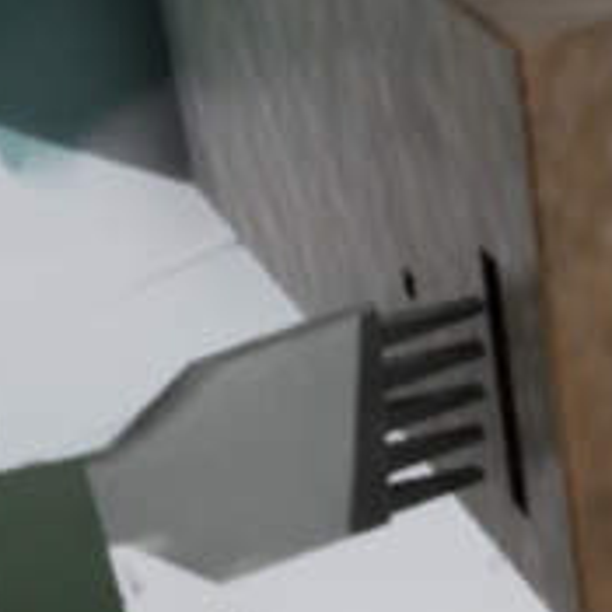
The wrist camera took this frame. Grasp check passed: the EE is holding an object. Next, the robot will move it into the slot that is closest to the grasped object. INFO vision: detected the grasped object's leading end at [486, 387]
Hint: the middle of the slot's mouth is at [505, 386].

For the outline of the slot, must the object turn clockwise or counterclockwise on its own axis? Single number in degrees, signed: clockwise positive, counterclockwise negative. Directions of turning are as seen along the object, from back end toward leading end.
-8

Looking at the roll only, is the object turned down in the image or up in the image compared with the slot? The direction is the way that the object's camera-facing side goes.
Down

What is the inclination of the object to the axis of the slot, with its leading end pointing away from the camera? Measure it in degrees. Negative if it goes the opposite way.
1

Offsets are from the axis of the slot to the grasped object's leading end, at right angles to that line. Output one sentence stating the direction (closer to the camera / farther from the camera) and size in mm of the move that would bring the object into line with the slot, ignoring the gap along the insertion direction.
Move it 3.1 mm closer to the camera.

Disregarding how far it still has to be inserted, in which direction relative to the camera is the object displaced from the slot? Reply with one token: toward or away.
away
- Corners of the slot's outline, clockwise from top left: [478, 244], [497, 261], [530, 522], [512, 502]
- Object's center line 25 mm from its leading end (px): [150, 489]
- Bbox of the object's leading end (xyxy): [478, 293, 493, 478]
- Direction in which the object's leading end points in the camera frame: [0.90, -0.27, 0.35]

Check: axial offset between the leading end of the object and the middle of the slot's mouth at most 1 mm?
Yes
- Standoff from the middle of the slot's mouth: 0.5 mm
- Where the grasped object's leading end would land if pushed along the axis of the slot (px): [491, 386]
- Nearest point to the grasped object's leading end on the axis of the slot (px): [499, 388]
